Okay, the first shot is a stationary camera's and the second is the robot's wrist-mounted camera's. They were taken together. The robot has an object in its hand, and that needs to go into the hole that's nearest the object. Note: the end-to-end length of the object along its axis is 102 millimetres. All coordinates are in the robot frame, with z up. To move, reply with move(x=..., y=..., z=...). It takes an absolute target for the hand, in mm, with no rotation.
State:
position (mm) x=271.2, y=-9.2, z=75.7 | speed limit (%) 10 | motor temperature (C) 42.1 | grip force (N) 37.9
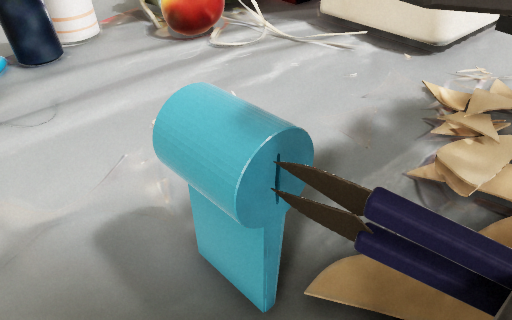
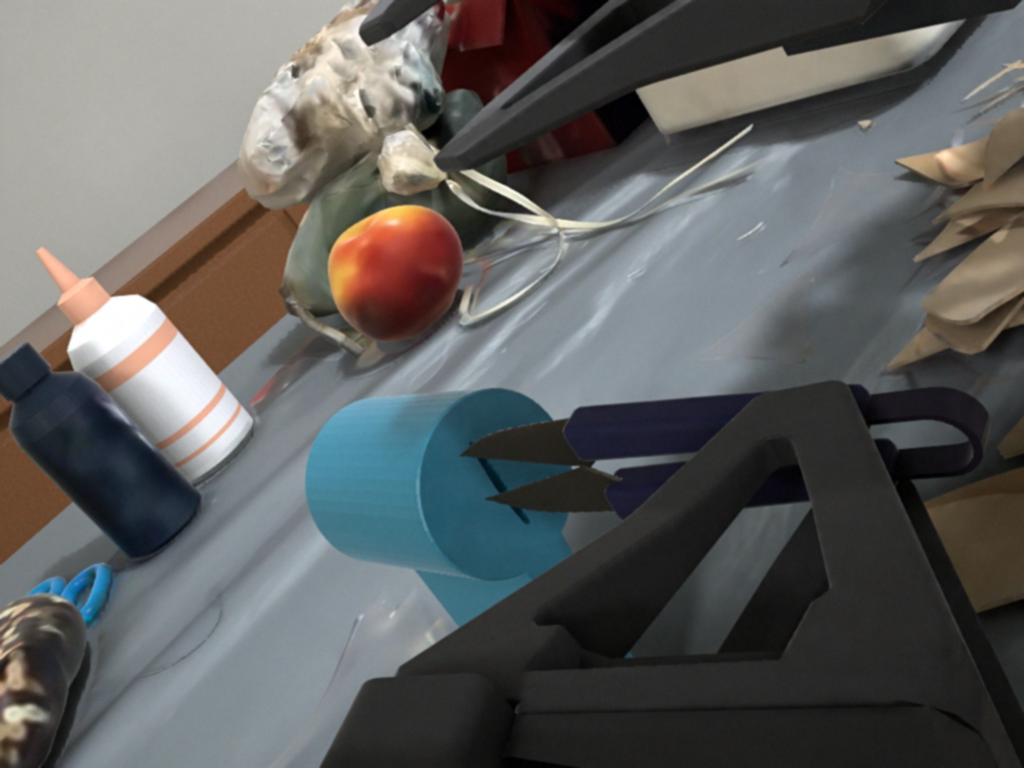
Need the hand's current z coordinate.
75.7 mm
